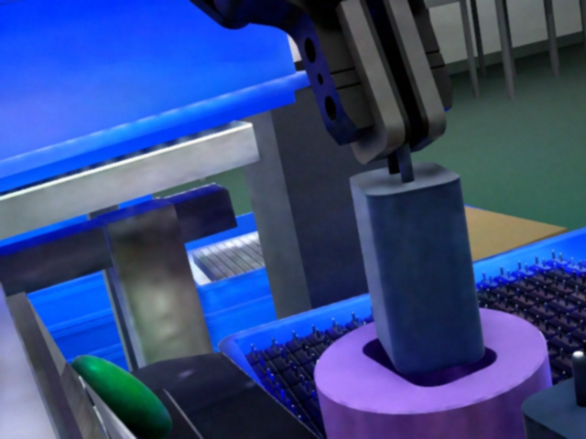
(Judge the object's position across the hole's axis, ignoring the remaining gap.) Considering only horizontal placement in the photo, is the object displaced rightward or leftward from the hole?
It's displaced rightward.

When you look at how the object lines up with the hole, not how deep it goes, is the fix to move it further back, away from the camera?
No

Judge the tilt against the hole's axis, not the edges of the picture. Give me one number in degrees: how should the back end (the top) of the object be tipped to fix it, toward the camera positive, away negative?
+2°

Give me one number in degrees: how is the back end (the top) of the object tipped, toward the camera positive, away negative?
-2°

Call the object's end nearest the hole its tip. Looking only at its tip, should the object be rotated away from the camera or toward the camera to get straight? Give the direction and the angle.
Away from the camera, 2°

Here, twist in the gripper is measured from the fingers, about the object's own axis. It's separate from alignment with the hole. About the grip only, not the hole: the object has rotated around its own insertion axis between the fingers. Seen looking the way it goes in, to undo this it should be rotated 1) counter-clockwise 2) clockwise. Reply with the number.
1

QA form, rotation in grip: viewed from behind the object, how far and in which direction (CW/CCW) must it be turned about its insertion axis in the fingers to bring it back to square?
16° CCW

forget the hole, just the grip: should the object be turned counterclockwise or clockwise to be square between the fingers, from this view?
counterclockwise

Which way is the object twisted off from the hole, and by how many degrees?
Clockwise, 19°
